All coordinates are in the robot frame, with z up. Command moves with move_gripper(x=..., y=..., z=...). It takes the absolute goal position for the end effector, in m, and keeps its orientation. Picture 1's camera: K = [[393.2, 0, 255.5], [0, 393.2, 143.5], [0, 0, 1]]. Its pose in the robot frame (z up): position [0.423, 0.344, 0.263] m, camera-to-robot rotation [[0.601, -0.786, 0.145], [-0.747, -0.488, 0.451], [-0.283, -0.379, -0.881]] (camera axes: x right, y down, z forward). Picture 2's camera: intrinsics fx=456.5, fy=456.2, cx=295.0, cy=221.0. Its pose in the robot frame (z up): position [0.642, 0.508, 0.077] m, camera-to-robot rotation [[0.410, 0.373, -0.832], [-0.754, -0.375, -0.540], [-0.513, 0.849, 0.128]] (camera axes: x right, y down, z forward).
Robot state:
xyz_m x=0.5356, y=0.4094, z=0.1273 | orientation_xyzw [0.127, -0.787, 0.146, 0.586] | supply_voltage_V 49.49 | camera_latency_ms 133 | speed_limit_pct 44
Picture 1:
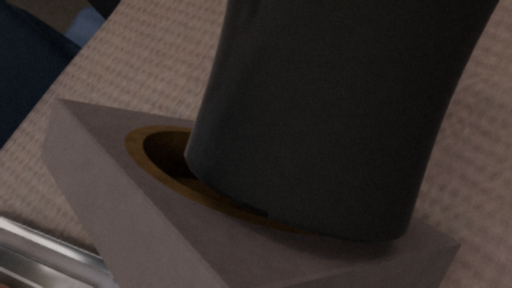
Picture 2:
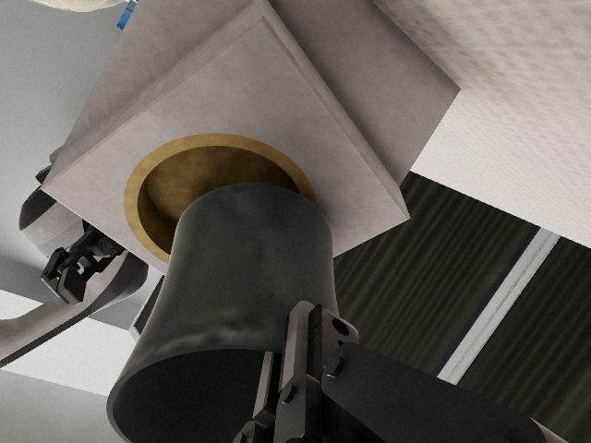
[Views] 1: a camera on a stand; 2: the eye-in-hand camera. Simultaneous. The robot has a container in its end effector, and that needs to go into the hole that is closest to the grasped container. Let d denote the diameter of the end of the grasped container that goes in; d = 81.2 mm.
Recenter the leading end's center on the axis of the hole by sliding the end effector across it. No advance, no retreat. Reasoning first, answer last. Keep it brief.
Now at x=0.5356, y=0.4094, z=0.1273
Move by x=-0.0004, y=0.0228, z=-0.0042
x: 0.5356 - 0.0004 = 0.5352
y: 0.4094 + 0.0228 = 0.4322
z: 0.1273 - 0.0042 = 0.1231
Final answer: move_gripper(x=0.5352, y=0.4322, z=0.1231)
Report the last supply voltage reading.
49.49 V
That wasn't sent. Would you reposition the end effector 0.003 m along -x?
move_gripper(x=0.5326, y=0.4094, z=0.1273)
